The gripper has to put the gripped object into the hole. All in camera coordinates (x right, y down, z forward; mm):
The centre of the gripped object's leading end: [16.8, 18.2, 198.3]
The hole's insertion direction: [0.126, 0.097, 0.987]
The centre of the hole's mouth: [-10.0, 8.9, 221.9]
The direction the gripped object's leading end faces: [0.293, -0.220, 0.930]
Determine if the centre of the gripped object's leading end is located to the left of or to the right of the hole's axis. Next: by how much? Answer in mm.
Right, 29.4 mm

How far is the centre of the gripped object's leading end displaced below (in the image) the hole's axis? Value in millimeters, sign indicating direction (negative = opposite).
11.5

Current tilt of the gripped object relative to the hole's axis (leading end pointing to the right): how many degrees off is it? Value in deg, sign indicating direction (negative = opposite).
10.2

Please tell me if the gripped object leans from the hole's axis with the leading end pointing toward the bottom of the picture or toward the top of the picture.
Up
